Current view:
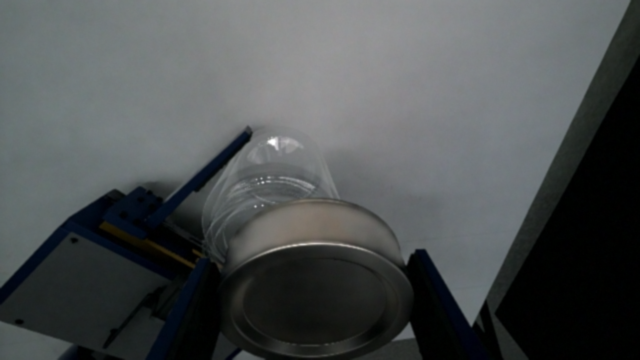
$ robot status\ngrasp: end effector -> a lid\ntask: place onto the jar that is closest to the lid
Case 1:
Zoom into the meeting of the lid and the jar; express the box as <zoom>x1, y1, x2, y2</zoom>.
<zoom>100, 30, 430, 360</zoom>
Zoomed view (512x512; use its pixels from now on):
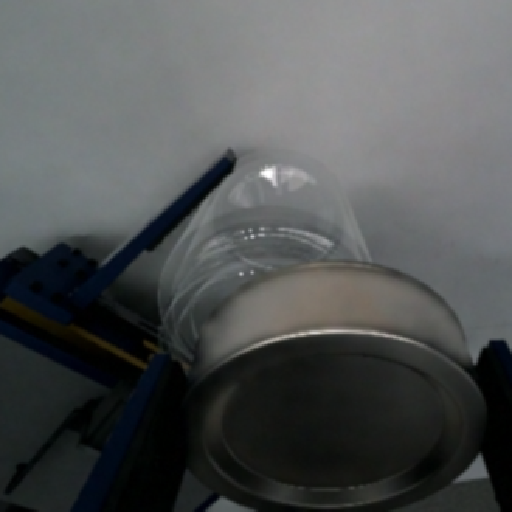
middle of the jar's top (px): [269, 357]
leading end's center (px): [332, 370]
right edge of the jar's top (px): [373, 351]
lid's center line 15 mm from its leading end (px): [334, 422]
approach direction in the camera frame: [-0.12, -0.44, 0.89]
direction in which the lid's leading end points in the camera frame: [-0.04, -0.48, 0.88]
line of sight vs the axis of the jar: 46°
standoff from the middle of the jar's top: 6.4 mm
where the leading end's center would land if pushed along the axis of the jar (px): [330, 352]
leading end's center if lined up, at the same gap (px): [267, 376]
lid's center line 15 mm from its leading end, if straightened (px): [338, 420]
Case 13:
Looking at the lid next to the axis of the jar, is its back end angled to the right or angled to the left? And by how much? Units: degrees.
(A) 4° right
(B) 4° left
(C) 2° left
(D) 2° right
B
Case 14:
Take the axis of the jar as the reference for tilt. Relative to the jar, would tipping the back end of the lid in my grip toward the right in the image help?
Yes
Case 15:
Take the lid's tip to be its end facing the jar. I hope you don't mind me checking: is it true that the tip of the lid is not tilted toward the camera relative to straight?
No
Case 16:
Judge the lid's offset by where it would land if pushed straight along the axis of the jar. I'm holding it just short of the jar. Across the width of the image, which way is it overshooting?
To the right.
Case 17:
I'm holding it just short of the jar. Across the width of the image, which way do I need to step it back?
To the left.
